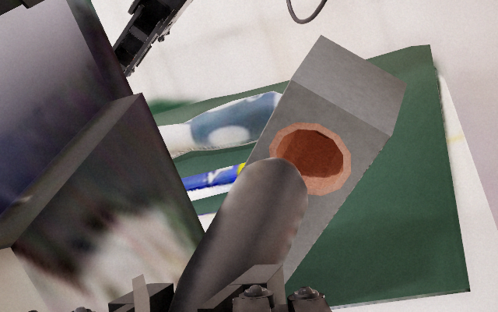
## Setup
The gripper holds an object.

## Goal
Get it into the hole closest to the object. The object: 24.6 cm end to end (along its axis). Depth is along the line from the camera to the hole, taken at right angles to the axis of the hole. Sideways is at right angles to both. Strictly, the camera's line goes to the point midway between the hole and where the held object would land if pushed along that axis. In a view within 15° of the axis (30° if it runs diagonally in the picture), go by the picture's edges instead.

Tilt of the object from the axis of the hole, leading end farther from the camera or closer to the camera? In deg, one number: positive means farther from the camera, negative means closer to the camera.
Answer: -1
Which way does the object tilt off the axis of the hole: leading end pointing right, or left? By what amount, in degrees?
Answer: Left, 2 degrees
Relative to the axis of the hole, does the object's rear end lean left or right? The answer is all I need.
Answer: Right
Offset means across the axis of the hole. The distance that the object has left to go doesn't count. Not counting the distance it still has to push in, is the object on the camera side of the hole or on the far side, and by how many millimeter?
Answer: On the camera side, 3.0 mm.
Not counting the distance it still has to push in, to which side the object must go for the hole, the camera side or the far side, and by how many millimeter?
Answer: To the far side, 3.0 mm.
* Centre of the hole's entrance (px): [309, 160]
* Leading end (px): [279, 175]
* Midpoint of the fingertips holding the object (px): [214, 303]
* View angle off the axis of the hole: 34 degrees
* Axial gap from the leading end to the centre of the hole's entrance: 19.9 mm
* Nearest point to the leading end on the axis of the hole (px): [294, 191]
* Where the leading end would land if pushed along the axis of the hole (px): [296, 145]
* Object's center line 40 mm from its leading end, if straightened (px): [237, 254]
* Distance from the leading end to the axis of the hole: 7.1 mm
